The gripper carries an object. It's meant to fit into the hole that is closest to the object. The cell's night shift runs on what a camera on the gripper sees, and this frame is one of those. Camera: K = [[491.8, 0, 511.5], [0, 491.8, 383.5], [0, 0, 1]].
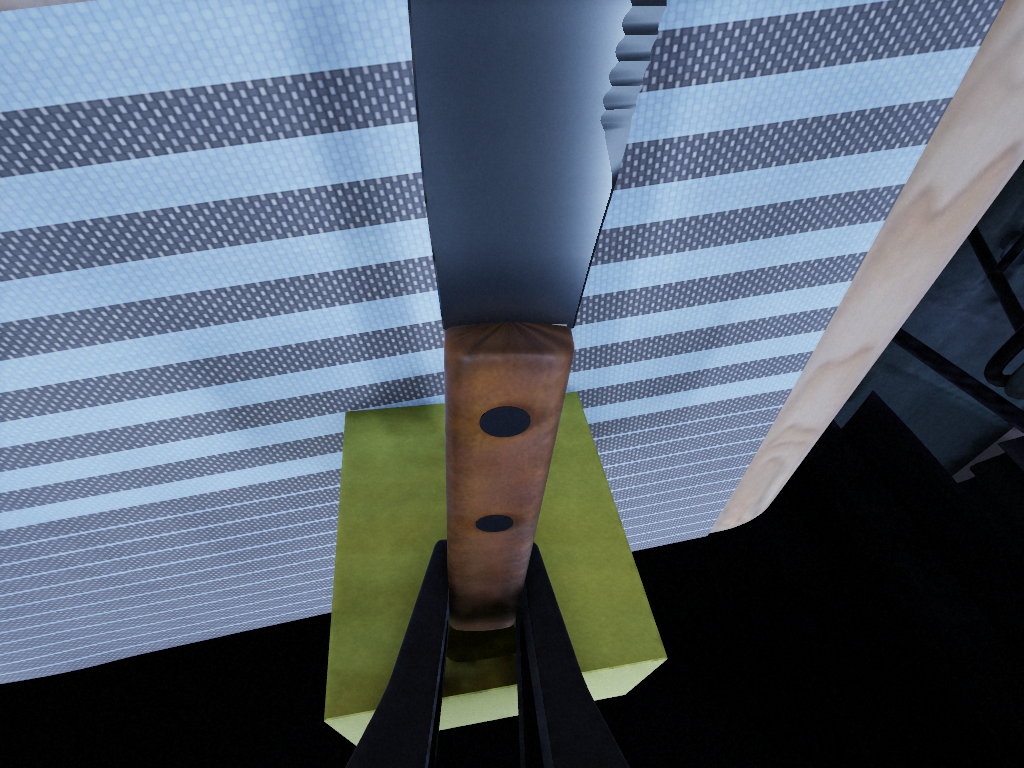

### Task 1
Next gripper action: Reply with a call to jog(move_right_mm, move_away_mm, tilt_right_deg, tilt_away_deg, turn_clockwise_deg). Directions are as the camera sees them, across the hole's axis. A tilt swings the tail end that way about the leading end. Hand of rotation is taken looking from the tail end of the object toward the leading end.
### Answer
jog(1.5, -1.9, 0, 1, -6)

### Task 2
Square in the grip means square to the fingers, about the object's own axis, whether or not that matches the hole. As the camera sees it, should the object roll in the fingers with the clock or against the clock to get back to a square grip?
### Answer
with the clock

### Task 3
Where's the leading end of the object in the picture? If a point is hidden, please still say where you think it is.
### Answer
(481,609)

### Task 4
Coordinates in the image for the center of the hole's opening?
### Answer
(486,622)

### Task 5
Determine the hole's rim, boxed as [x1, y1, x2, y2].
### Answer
[439, 583, 534, 665]

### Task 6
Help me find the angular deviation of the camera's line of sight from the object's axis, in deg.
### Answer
16

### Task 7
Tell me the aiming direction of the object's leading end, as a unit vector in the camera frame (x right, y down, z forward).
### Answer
[-0.07, 0.65, 0.75]

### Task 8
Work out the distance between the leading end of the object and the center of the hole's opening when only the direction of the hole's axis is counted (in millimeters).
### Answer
3.9

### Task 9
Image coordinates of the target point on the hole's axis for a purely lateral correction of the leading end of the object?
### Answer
(486,617)

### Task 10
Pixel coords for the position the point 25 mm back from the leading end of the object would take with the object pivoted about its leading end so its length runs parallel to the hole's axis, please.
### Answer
(483,571)

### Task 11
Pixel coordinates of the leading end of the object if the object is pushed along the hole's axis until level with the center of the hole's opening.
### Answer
(480,613)
